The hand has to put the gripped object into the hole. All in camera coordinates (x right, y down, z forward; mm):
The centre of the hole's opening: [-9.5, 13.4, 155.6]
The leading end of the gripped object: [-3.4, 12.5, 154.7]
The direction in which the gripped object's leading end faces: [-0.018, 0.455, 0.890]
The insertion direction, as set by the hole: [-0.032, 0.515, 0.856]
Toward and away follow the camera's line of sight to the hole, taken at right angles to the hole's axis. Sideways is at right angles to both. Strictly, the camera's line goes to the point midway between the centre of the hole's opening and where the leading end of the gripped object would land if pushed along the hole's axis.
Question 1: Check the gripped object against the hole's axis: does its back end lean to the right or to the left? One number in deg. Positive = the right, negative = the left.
-1
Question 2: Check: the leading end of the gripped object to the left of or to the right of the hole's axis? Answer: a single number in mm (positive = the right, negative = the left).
6
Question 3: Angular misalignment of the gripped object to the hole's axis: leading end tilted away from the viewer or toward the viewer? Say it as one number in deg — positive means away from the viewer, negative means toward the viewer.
4
